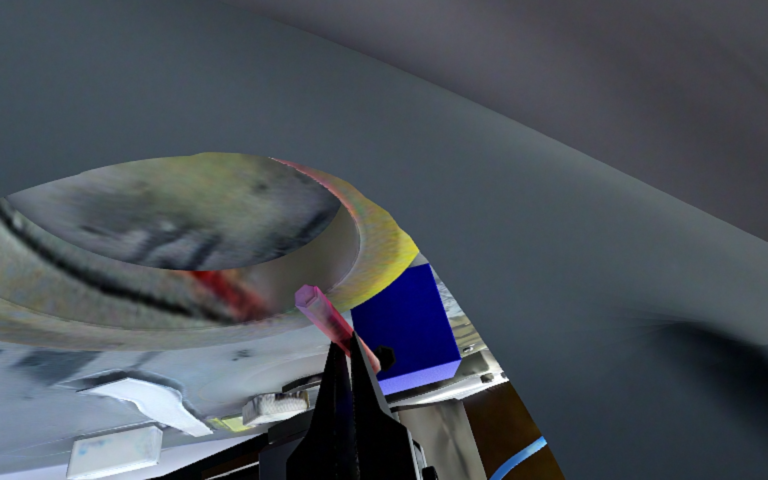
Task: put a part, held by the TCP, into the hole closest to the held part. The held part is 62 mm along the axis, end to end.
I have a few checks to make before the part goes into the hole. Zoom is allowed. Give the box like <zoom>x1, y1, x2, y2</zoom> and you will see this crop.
<zoom>330, 340, 430, 440</zoom>
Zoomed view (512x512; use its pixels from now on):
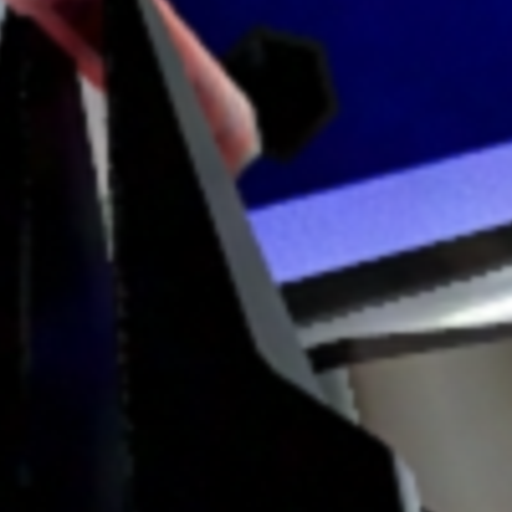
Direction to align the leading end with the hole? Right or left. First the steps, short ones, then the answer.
Leading end at (221, 142), hole at (271, 92)
Gap along the axis ≈ 2.0 mm
Pushed straight in, it lands at (224, 147)
Its miss has a component of 46.8 px left
Scale that way ≈ 12.79 px/mm
Offset = 46.8 / 12.79 = 3.7 mm
So: Right
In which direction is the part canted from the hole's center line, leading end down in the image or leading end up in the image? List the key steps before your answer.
Leading end at (221, 142)
20 mm back along its center line: (140, 55)
If it were straight, that would be at (184, 87)
The difference has a component of 33.9 px up in the image
At about 15.41 px/mm, that's 33.9 / 15.41 = 2.2 mm
Its back end leans asin(2.2 / 20) = 6° that way, so its leading end points down in the image
So: Down
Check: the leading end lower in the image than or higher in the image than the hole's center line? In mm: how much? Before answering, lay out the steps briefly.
Leading end at (221, 142), hole at (271, 92)
Gap along the axis ≈ 2.0 mm
Pushed straight in, it lands at (224, 147)
Its miss has a component of 53.8 px down in the image
Scale that way ≈ 13.44 px/mm
Offset = 53.8 / 13.44 = 4.0 mm
So: 4.0 mm lower
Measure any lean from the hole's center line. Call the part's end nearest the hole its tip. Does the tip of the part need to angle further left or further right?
Further left
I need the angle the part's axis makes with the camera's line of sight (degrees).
23
